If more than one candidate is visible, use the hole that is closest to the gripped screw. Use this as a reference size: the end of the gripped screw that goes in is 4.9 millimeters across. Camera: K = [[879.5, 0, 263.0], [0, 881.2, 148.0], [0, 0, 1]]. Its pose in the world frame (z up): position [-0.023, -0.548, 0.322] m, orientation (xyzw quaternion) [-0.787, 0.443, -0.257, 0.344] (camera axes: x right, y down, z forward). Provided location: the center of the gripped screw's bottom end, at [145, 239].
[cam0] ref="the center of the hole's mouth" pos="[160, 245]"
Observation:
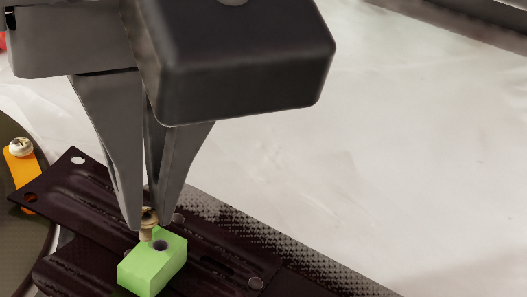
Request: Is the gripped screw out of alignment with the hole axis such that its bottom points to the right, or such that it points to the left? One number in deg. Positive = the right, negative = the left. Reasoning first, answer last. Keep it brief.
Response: Bottom at [145, 239]
10 mm back along its center line: [145, 218]
If it were straight, that would be at [146, 220]
The difference has a component of 0.5 px to the left
At about 2.7 px/mm, that's 0.5 / 2.7 = 0.2 mm
Its upper end leans asin(0.2 / 10) = 1° that way, so its bottom points to the right
So: 1
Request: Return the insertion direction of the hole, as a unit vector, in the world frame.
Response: [0.00, 0.00, -1.00]
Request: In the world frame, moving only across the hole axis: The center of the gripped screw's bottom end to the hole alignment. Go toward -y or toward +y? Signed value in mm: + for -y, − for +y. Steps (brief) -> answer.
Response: Move to the right ≈ 5.6 mm, along [0.54, -0.84, 0.00]
Move further from the camera ≈ -0.5 mm, along [0.84, 0.54, 0.00]
y: 5.6 × -0.84 + -0.5 × 0.54 = -5.0 mm
So: 5.0
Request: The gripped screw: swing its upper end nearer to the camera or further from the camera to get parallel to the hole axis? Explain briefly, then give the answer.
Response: If it were straight, the gripped screw would be seen about 44° from end-on
It's seen about 51° from end-on
Its upper end leans 51 - 44 = 7° further from the camera, so its bottom points nearer to the camera
So: nearer
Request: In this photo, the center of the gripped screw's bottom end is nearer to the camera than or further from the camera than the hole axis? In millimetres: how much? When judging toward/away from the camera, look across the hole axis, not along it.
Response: 0.5 mm further
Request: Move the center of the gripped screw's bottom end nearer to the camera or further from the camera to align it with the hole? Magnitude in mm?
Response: 0.5 mm nearer
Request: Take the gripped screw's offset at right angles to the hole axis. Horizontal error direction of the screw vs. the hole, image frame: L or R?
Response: L
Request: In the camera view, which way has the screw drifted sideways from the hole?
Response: To the left
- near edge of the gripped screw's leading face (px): [145, 243]
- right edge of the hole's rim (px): [167, 245]
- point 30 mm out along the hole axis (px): [162, 187]
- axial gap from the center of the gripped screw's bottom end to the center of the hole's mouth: 2.9 mm
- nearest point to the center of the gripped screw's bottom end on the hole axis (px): [160, 240]
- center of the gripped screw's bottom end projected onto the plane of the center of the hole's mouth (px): [145, 244]
